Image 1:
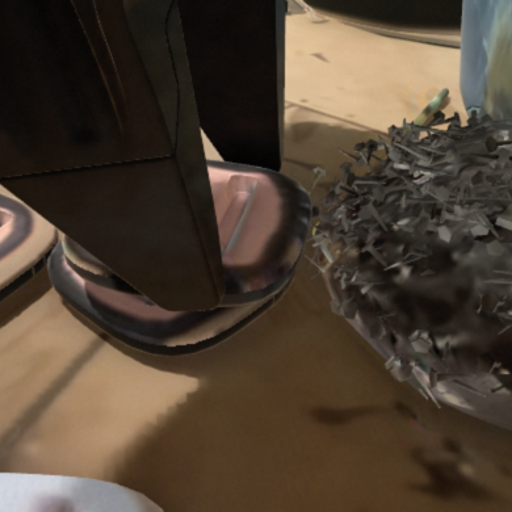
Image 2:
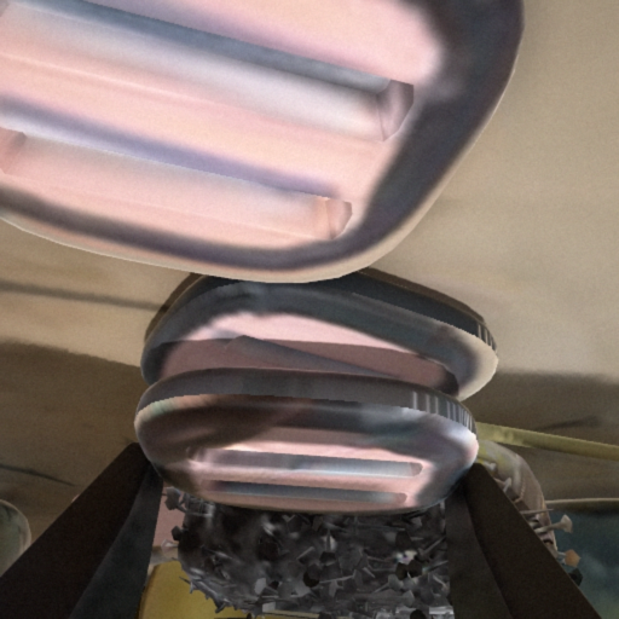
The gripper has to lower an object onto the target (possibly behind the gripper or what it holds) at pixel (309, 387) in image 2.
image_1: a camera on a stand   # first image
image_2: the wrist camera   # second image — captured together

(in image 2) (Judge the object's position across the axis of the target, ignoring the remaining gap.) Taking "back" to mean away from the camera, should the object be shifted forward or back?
forward
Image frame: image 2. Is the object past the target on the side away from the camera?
Yes
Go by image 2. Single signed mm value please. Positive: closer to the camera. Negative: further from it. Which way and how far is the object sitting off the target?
-4
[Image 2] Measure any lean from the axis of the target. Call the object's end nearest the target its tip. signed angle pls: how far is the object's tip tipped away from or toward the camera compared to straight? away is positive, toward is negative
+2°
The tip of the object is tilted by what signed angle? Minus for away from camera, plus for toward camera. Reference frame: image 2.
-2°
